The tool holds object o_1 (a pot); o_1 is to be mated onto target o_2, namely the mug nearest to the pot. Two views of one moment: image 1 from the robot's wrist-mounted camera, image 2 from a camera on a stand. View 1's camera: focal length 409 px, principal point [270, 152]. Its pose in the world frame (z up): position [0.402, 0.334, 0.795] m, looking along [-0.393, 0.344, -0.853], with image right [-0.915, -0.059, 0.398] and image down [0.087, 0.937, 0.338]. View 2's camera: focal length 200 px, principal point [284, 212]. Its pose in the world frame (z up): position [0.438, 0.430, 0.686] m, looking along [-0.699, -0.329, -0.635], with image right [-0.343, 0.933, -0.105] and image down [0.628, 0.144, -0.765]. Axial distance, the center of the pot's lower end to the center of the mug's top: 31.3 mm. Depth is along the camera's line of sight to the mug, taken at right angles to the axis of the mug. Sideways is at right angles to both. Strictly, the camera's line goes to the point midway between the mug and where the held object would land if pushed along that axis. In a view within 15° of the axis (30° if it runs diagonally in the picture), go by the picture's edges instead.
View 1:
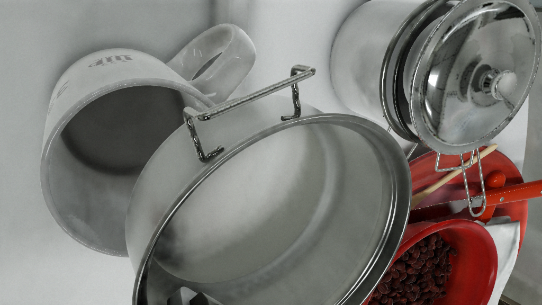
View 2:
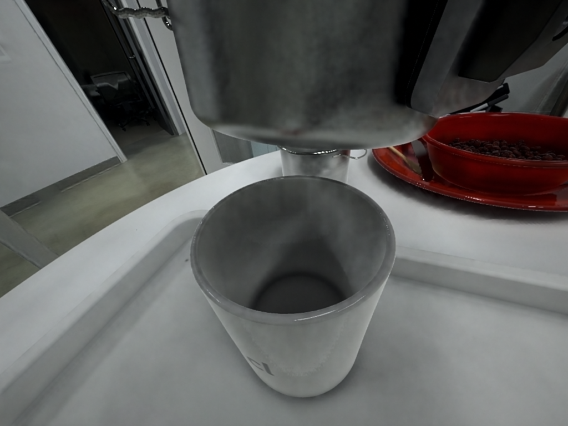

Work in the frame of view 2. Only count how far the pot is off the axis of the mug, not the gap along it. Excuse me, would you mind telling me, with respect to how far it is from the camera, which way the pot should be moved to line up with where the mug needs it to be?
Nearer the camera
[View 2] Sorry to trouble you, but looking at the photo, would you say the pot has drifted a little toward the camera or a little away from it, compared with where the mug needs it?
away
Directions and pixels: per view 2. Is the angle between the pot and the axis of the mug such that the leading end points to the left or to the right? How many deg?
8° left
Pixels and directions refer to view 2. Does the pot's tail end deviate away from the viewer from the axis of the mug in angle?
yes
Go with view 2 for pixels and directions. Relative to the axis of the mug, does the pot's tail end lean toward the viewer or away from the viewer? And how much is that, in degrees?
4° away
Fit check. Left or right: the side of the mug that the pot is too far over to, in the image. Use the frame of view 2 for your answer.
Right
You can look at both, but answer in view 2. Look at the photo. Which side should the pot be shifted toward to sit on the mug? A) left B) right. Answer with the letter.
A
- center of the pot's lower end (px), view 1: [242, 201]
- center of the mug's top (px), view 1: [148, 175]
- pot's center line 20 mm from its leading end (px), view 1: [267, 230]
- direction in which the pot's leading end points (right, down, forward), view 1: [-0.50, -0.43, 0.76]
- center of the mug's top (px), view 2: [288, 221]
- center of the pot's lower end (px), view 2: [307, 119]
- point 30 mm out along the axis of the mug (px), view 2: [279, 152]
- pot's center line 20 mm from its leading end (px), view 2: [313, 59]
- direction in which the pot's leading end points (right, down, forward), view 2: [-0.04, 0.81, 0.58]
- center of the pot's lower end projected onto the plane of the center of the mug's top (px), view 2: [309, 183]
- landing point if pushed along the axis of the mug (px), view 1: [218, 170]
